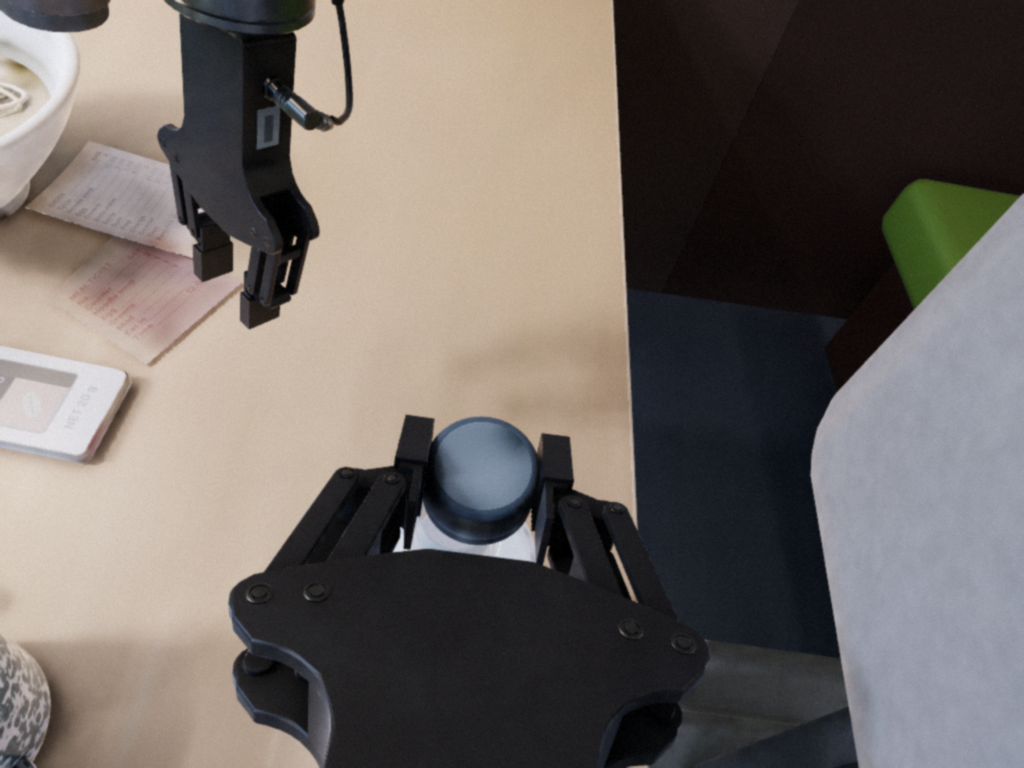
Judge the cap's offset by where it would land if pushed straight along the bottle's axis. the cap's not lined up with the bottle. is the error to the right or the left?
to the right

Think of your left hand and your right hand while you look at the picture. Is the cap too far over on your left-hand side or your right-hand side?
It's too far over on the right-hand side.

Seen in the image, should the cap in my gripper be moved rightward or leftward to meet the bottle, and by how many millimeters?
Leftward, 4 mm

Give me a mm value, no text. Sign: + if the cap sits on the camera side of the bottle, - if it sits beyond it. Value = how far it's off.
6

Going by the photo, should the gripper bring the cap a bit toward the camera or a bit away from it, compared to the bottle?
A bit away from the camera, 6 mm.

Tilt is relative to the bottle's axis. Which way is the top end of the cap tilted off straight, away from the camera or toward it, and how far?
Toward the camera, 1.8 degrees
